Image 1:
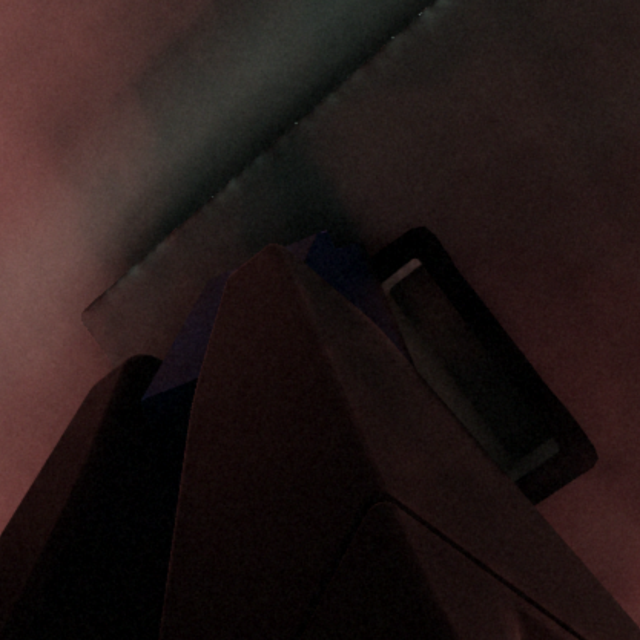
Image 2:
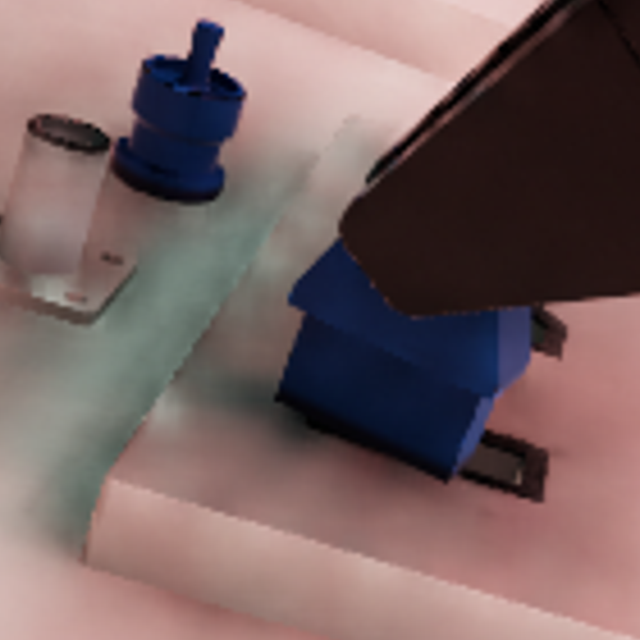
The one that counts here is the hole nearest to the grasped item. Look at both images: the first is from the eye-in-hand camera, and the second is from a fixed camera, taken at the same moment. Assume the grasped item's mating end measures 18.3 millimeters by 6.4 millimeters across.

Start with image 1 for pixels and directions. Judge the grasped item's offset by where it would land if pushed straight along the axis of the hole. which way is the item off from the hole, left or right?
left
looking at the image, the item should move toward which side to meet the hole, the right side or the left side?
the right side
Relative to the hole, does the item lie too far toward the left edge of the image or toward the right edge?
It lies too far toward the left edge.
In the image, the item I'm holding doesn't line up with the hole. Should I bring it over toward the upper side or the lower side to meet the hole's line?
lower
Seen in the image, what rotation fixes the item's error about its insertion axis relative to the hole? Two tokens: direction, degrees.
anticlockwise 15
